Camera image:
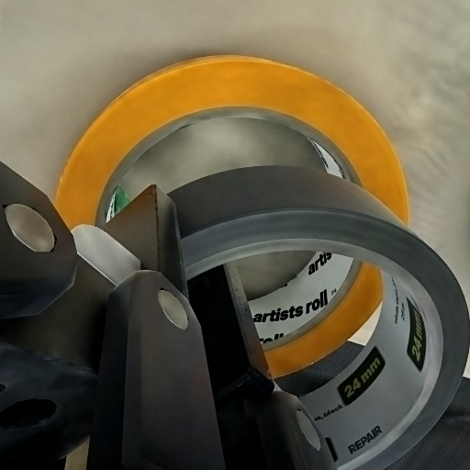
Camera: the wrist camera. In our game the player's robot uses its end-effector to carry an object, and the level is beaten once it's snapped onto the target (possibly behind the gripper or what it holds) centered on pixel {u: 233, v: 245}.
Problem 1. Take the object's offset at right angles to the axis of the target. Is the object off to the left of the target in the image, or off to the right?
It's off to the right.
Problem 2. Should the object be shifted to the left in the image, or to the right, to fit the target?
It should be shifted to the left.
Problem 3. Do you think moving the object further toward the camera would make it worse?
No
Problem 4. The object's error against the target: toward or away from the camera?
Away
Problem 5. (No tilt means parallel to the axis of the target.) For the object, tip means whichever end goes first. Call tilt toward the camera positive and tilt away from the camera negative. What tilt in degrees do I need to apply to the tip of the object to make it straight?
-5°
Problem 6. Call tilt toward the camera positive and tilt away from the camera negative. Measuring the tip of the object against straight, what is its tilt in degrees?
+5°
